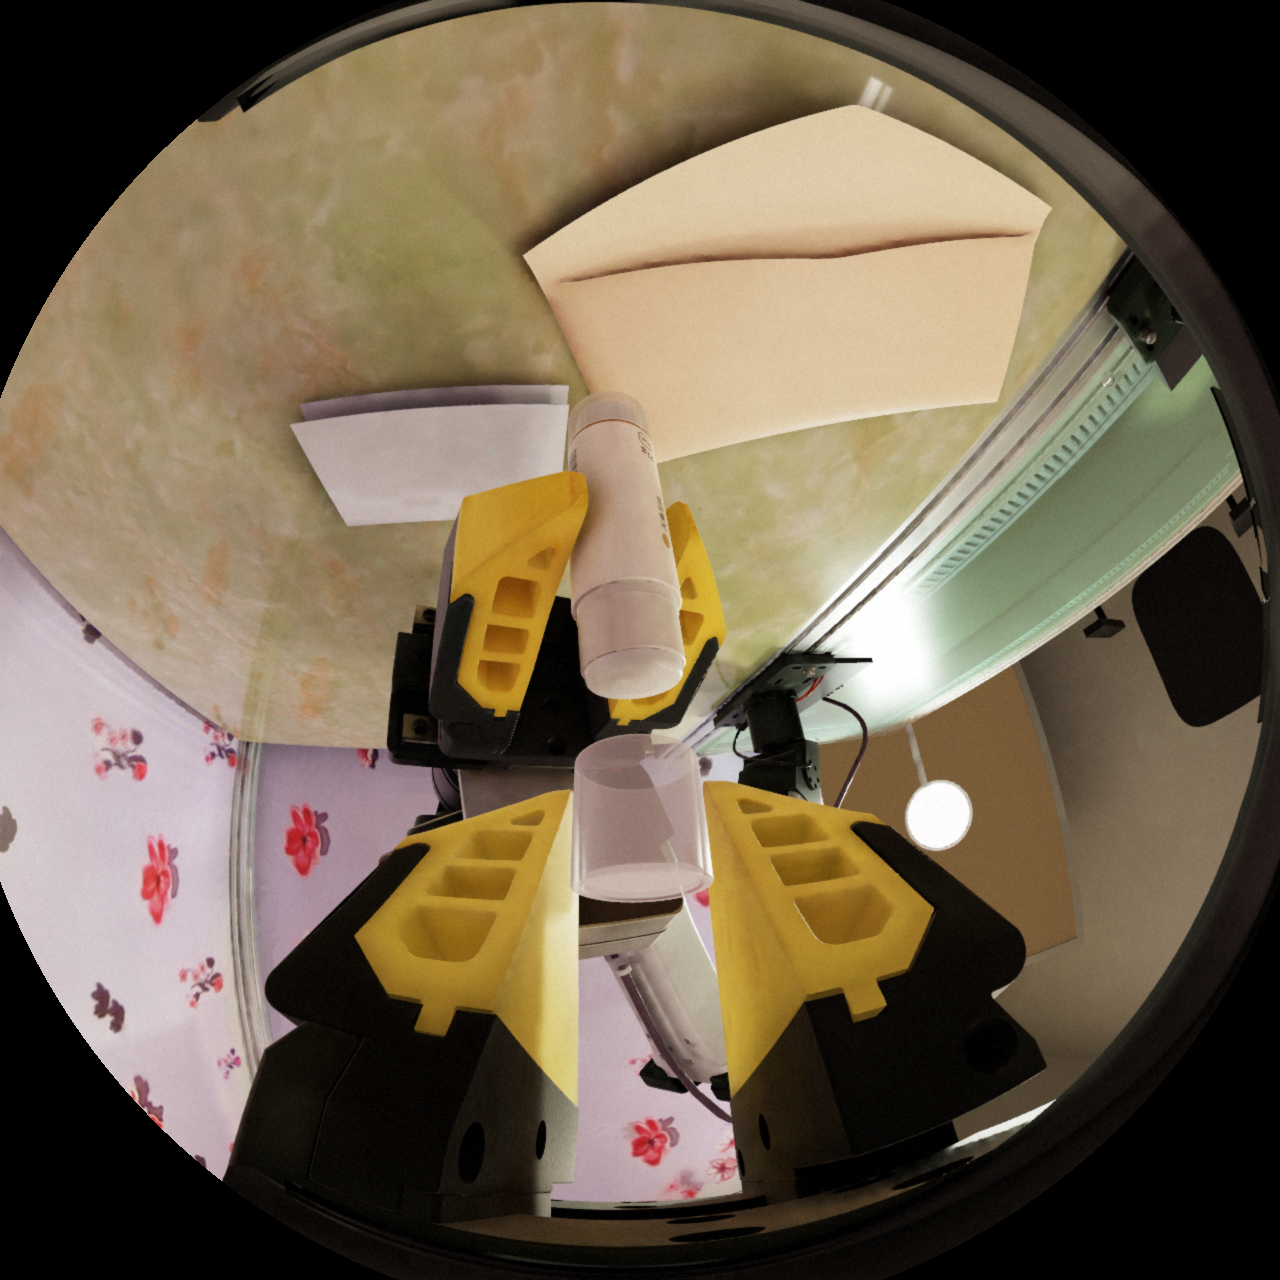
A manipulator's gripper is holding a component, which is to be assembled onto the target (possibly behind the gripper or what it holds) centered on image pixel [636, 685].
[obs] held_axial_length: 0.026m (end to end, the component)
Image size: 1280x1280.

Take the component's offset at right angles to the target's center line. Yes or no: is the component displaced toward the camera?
No

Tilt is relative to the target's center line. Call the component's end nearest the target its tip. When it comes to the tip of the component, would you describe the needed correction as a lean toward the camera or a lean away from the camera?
Toward

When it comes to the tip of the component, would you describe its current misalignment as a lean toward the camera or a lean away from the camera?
Away

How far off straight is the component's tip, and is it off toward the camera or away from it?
16°, away from the camera

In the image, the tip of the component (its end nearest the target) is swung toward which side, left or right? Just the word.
right

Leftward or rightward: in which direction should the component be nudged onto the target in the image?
Rightward

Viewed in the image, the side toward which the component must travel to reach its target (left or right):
Right

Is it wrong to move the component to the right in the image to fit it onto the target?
No
